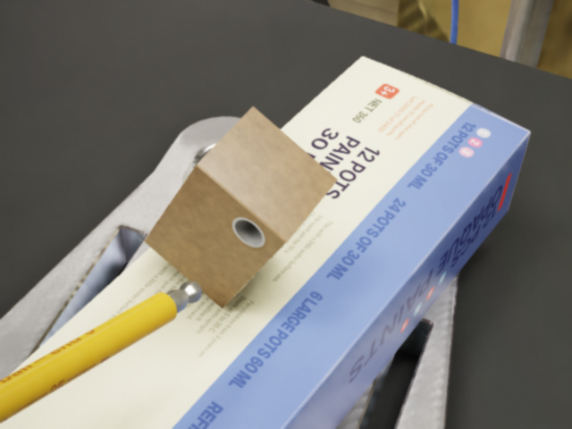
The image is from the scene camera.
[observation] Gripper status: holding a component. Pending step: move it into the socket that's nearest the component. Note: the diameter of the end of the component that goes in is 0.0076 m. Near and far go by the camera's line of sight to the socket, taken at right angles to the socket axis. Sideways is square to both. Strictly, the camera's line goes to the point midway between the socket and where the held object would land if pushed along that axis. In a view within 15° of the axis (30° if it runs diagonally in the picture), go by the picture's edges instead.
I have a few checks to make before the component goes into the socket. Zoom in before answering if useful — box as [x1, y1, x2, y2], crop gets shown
[60, 189, 300, 429]
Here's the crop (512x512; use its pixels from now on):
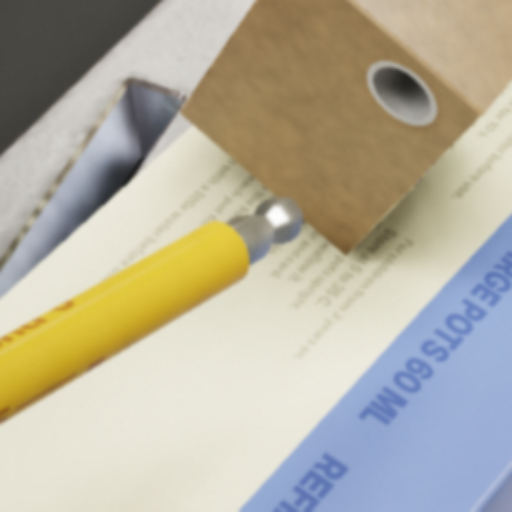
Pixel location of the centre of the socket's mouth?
(401, 93)
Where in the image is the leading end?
(290, 213)
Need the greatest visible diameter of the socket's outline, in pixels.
68 px
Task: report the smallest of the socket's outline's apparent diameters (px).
39 px
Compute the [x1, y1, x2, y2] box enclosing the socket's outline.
[373, 67, 430, 120]
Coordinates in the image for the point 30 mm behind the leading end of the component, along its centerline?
(112, 316)
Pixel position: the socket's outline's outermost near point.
(414, 78)
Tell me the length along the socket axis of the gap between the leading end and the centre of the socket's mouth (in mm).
23.1 mm
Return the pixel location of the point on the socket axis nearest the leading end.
(296, 216)
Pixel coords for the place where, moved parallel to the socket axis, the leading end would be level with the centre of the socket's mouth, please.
(396, 90)
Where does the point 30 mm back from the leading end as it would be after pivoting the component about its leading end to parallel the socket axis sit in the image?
(134, 394)
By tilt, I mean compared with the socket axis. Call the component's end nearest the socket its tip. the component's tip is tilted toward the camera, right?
no
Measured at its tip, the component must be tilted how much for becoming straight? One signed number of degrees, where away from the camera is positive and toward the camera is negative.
-15°
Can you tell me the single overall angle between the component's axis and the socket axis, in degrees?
20 degrees
